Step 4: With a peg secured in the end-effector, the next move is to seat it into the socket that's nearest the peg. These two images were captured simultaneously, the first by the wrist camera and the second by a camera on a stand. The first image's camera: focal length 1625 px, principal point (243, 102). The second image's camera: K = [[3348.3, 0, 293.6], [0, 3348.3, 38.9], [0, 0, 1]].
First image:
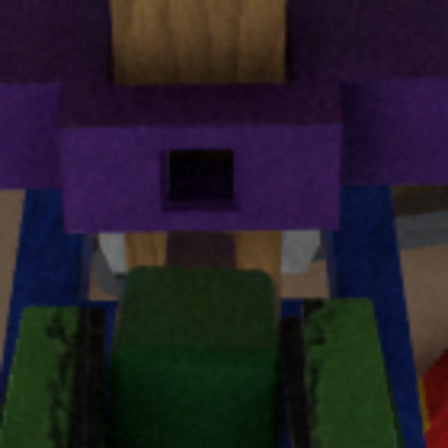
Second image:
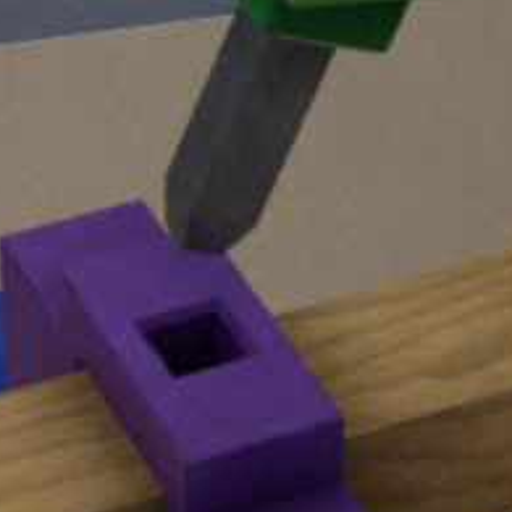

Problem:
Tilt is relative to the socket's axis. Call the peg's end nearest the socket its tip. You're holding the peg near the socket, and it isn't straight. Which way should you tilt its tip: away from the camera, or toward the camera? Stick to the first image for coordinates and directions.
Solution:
toward
